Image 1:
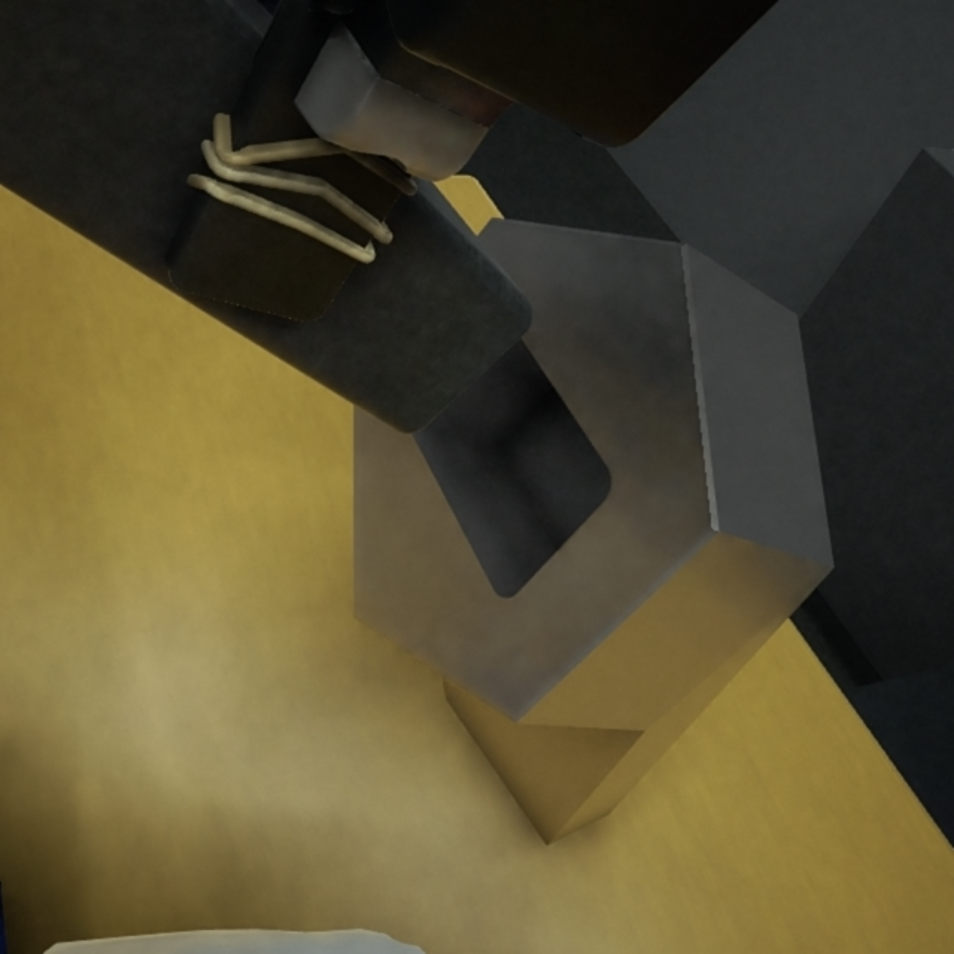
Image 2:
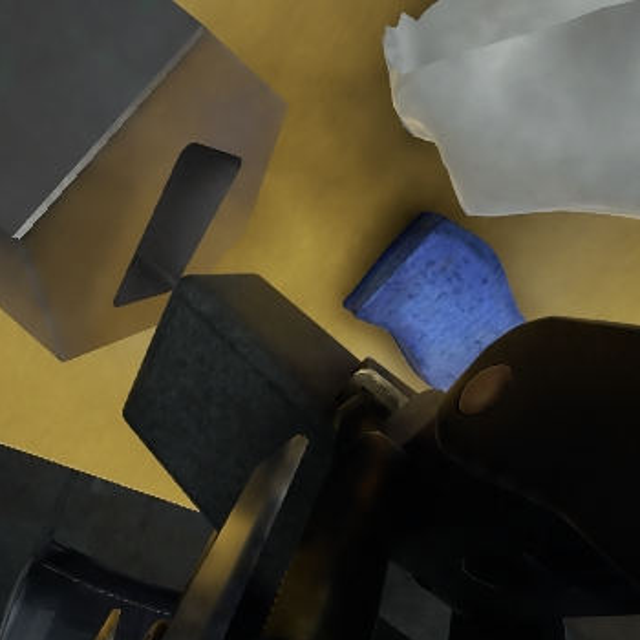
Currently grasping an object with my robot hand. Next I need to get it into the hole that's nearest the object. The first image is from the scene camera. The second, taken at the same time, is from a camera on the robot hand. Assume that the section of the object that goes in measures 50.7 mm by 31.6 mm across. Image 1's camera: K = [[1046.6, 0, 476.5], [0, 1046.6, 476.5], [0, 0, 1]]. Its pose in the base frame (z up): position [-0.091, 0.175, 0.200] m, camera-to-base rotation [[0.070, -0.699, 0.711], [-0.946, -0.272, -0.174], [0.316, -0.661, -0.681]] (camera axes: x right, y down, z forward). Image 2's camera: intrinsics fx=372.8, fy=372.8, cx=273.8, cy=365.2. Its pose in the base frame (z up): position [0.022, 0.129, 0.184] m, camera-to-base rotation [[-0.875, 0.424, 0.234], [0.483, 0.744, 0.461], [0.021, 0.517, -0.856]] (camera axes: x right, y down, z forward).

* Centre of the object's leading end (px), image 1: (417, 299)
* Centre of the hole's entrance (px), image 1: (500, 449)
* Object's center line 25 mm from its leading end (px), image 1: (335, 230)
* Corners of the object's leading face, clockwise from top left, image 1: (310, 276), (419, 171), (544, 326), (416, 442)
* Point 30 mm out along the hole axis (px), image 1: (383, 411)
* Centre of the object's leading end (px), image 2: (184, 340)
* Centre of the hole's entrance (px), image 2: (178, 233)
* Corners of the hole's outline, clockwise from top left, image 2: (187, 137), (245, 159), (173, 291), (108, 309)
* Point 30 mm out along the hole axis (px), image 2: (254, 297)
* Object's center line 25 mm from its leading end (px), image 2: (243, 400)
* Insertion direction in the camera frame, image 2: [-0.76, -0.65, 0.05]
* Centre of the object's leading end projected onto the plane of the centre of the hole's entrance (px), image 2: (124, 289)
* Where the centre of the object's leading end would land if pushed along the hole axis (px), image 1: (504, 337)
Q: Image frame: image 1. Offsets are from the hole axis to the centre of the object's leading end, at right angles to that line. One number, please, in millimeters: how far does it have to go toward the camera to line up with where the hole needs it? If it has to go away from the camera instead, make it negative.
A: +10.4 mm
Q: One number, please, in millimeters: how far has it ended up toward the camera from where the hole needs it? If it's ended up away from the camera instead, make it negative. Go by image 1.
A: -10.4 mm
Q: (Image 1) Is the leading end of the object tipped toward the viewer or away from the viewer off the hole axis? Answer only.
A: Away
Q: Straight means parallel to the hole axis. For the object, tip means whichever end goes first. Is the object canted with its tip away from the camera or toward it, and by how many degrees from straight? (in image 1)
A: Tip away from the camera, 10°
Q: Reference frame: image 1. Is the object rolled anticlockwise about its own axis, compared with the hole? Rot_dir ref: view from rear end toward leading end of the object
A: Yes
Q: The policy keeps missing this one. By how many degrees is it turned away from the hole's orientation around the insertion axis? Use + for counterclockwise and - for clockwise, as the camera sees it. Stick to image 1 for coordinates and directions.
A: 2°
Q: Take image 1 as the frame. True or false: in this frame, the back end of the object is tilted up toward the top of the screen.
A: True
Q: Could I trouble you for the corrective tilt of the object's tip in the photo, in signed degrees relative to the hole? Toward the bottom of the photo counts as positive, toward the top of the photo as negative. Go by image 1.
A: -10°
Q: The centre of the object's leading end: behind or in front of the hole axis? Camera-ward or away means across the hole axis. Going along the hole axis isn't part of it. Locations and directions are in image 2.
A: In front
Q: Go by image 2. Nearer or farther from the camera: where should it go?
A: farther
